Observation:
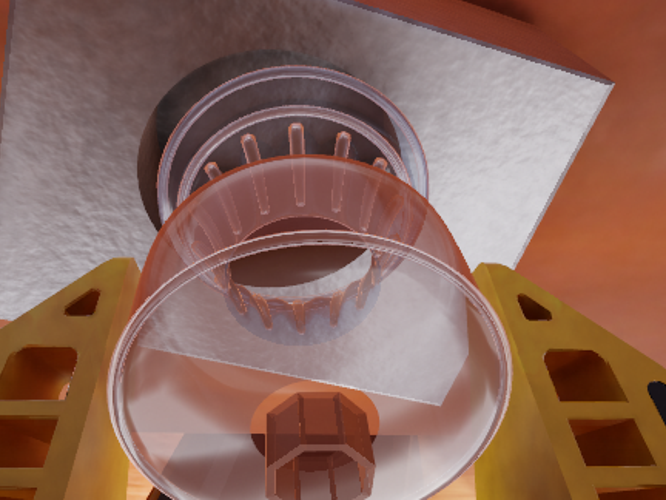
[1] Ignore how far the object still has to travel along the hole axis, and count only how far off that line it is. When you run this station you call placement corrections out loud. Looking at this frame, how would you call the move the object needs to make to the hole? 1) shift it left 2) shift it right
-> 1
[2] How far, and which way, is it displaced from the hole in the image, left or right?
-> 6 mm right
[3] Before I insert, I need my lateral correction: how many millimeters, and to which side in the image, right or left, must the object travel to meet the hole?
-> 6 mm, left
